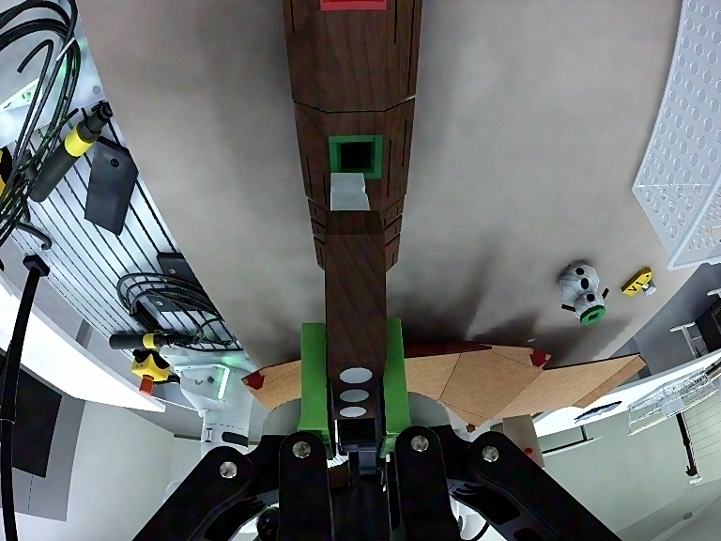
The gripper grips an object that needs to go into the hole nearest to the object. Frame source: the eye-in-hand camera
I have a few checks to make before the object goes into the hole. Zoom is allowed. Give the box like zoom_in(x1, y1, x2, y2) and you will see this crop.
zoom_in(240, 120, 420, 300)
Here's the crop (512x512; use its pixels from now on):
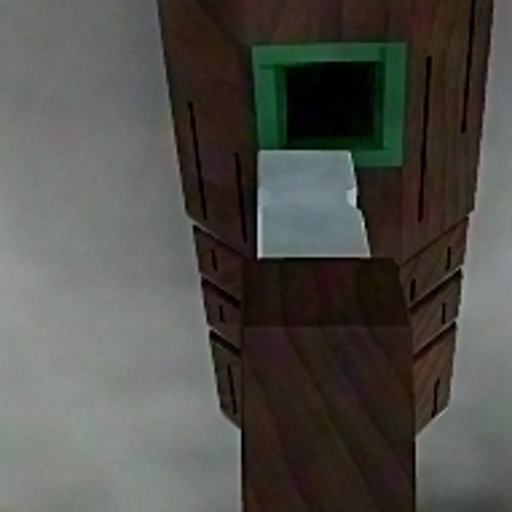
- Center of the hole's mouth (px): (330, 108)
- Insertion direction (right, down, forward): [-0.04, -0.77, 0.63]
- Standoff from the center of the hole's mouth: 10.4 mm
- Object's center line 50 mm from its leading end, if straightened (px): (308, 475)
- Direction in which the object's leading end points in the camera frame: [-0.08, -0.68, 0.73]
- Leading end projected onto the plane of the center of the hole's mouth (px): (301, 136)
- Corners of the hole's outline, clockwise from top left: (277, 67), (380, 64), (379, 147), (282, 150)
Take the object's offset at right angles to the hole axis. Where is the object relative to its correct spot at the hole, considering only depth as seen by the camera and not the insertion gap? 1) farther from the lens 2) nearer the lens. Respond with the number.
1
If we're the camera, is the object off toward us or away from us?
away from us
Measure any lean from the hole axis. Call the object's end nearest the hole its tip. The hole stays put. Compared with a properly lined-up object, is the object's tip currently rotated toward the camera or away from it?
The tip is rotated 8° away from the camera.
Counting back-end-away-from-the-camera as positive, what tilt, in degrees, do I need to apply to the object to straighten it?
8 degrees
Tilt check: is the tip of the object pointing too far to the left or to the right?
left
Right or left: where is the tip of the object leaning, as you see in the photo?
left
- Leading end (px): (301, 178)
